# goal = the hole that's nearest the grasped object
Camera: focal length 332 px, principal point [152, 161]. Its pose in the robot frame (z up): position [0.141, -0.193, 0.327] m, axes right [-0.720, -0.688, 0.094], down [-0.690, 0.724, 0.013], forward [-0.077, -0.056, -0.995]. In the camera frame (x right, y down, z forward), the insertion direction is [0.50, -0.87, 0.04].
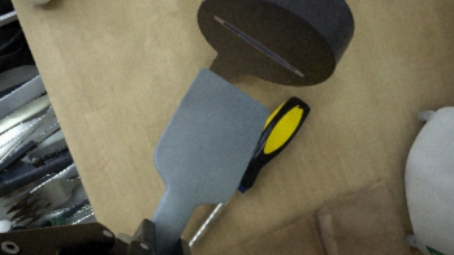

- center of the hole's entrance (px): [260, 47]
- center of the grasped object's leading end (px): [237, 87]
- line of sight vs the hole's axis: 63°
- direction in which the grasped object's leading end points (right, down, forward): [0.46, -0.86, 0.22]
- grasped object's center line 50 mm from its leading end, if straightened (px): [199, 154]
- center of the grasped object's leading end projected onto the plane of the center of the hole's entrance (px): [260, 47]
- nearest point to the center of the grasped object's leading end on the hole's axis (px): [236, 87]
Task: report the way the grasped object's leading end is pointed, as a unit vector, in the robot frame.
[0.24, -0.95, -0.19]
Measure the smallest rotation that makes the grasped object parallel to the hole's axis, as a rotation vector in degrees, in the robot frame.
[-11, -3, -1]
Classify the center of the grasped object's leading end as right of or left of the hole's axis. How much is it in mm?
right, 0.3 mm
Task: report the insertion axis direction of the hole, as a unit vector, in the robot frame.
[0.24, -0.97, 0.00]
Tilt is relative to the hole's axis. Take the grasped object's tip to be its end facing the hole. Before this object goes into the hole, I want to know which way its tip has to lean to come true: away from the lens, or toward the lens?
Toward the lens
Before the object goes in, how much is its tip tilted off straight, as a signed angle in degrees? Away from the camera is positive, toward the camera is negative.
+11°
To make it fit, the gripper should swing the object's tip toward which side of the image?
Right
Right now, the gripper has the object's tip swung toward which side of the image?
Left
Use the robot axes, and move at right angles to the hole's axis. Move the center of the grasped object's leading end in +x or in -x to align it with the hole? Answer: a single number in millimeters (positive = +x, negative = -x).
0.3
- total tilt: 11°
